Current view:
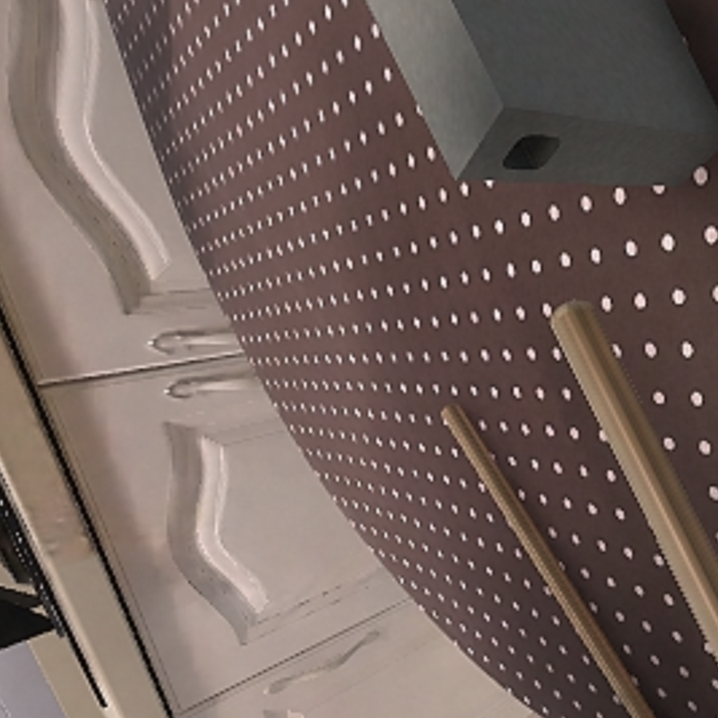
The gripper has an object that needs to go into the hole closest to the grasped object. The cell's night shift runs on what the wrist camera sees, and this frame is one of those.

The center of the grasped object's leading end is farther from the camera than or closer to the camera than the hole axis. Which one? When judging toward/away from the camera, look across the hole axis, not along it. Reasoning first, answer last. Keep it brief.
Leading end at (567, 306), hole at (532, 153)
Gap along the axis ≈ 21.8 mm
Pushed straight in, it lands at (509, 189)
Its miss has a component of 24.1 px farther from the camera
Scale that way ≈ 3.29 px/mm
Offset = 24.1 / 3.29 = 7.3 mm
Final answer: farther

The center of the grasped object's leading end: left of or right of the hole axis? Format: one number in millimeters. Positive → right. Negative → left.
-5.8
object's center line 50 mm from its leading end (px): (699, 573)
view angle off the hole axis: 61°
